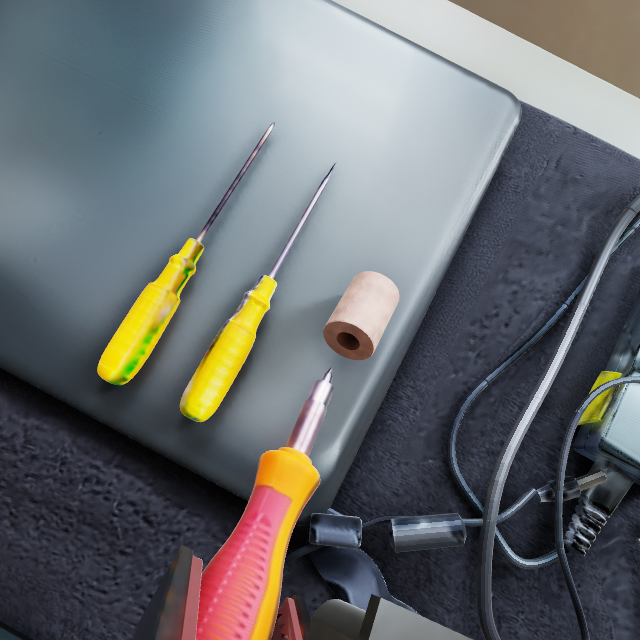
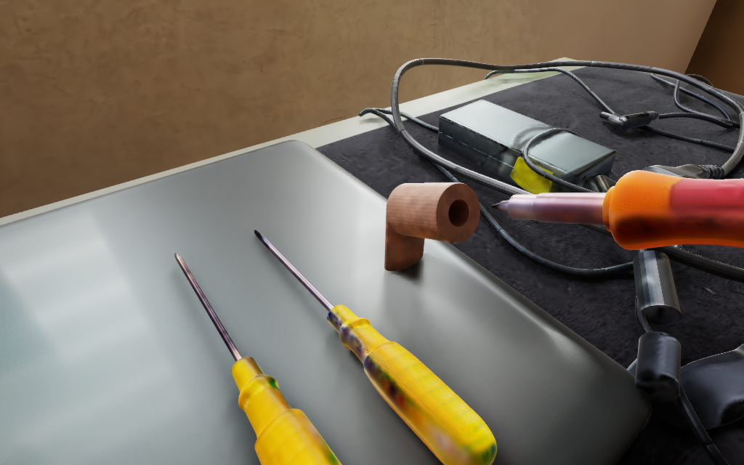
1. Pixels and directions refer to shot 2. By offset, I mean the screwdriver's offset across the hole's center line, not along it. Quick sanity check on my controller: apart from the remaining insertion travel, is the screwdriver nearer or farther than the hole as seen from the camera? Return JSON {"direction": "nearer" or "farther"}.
{"direction": "nearer"}
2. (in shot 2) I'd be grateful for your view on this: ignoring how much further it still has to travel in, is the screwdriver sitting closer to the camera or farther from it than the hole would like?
closer
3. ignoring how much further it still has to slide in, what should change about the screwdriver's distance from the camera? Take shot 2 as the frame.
make it farther
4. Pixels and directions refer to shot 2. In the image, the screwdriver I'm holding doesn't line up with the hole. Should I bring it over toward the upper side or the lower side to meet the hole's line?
lower
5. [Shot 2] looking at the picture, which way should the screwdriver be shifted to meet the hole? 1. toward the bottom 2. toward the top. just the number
1
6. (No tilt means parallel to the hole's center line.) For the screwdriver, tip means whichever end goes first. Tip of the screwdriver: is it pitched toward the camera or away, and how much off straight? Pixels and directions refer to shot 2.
Toward, 5°
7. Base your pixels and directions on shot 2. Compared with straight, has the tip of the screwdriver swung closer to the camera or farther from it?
closer
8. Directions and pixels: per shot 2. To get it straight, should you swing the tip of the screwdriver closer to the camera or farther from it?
farther
